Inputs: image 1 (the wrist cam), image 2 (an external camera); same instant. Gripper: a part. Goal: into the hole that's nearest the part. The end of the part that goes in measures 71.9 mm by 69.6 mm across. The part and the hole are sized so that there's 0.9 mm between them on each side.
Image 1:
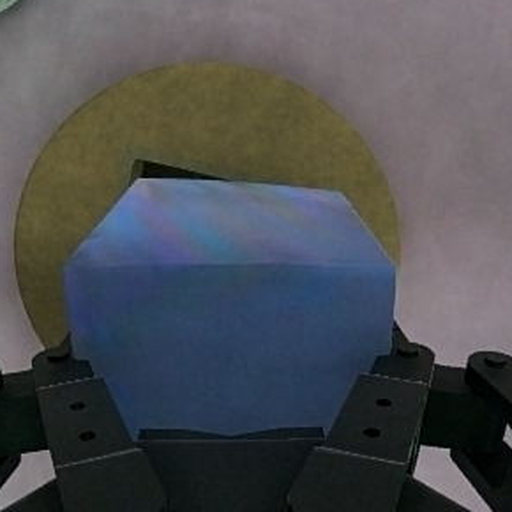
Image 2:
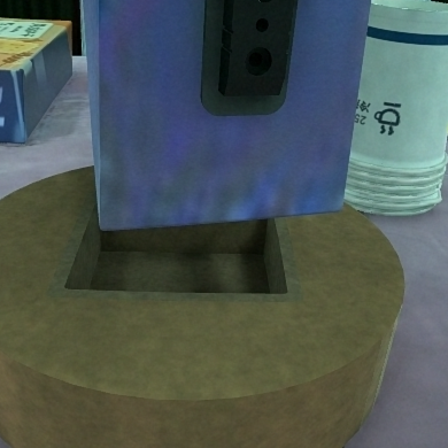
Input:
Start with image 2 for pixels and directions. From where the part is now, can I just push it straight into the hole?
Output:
Not yet. Twist the part 11 deg clockwise, as seen from its rear end. Shift the part 7.0 mm to the left and 12.5 mm away from the viewer. Then slide it straight in.
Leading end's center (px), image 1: [237, 285]
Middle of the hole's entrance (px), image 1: [203, 267]
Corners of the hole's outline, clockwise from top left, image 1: [134, 158], [314, 200], [266, 366], [104, 330]
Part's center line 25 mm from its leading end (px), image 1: [237, 313]
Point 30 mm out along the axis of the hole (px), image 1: [197, 293]
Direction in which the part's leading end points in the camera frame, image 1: [-0.01, -0.37, 0.93]
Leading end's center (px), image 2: [205, 174]
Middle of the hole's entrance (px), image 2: [182, 237]
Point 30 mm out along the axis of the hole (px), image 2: [185, 163]
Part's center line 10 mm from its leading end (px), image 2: [206, 145]
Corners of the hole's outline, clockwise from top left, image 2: [98, 193], [269, 200], [294, 297], [63, 288]
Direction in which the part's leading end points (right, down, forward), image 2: [-0.04, 0.88, 0.47]
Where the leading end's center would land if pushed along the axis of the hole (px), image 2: [200, 256]
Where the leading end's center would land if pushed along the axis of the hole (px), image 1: [238, 258]
